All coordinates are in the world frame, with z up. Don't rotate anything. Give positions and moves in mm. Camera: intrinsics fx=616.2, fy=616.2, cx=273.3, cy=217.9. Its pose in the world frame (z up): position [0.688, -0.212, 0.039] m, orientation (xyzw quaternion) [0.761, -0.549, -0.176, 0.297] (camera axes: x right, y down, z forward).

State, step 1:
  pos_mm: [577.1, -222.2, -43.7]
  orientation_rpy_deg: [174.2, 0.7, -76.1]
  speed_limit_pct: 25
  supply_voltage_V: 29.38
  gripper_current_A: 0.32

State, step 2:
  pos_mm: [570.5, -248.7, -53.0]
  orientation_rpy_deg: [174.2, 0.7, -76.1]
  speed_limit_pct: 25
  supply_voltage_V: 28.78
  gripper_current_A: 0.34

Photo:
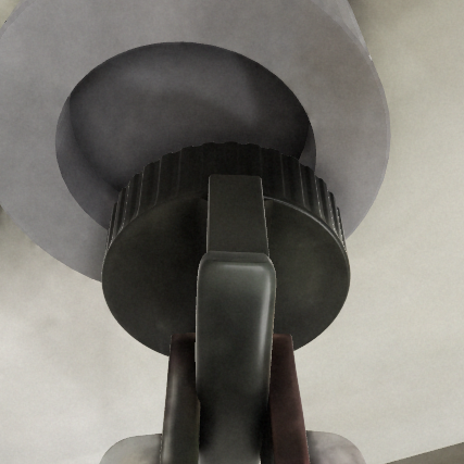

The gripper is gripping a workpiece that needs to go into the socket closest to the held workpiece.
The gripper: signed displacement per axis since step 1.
[-6.6, -26.5, -9.3]
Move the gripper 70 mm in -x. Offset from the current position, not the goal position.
[-70.0, 0.0, 0.0]
